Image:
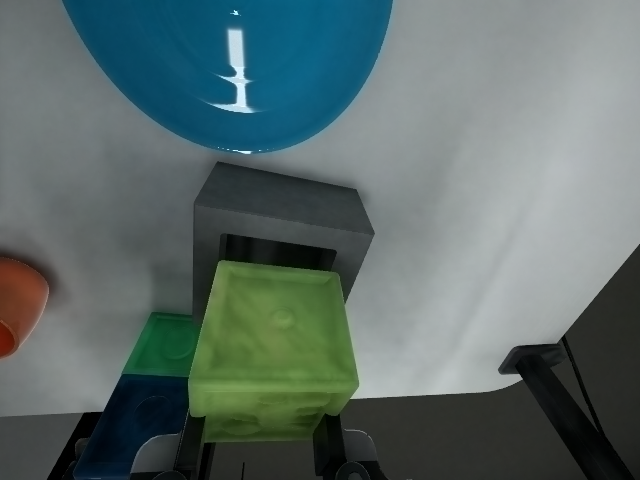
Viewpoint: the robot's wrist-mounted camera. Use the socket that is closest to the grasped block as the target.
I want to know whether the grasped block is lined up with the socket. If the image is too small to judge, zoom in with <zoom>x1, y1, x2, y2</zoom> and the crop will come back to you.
<zoom>160, 210, 430, 480</zoom>
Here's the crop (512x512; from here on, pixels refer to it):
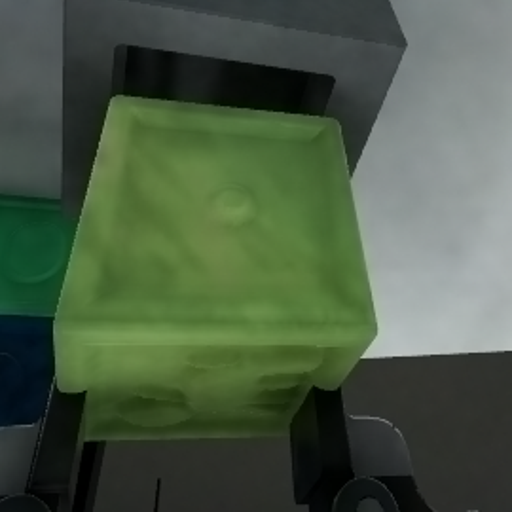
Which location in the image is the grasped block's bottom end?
[214, 174]
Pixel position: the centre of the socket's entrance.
[212, 140]
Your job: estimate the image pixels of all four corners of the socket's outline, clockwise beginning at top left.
[113, 41], [337, 76], [288, 215], [102, 196]
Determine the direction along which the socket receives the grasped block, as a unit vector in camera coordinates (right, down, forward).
[-0.08, -0.57, 0.82]
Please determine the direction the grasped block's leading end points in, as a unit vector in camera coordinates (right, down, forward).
[-0.09, -0.65, 0.76]
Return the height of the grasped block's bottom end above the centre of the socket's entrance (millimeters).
10.0 mm
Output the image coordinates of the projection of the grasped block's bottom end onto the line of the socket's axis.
[211, 166]
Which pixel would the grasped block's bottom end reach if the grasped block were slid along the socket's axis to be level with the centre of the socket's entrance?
[216, 147]
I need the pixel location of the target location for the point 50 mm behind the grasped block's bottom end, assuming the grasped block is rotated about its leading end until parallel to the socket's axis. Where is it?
[201, 366]
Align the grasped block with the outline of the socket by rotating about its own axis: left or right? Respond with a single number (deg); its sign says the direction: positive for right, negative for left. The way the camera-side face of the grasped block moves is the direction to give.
1
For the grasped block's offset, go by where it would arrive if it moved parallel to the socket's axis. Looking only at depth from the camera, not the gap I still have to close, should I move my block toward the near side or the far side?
Toward the near side.
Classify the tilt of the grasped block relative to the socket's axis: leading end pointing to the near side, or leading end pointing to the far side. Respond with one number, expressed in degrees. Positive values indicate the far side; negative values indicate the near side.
-5
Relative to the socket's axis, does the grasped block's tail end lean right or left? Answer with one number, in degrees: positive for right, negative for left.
1
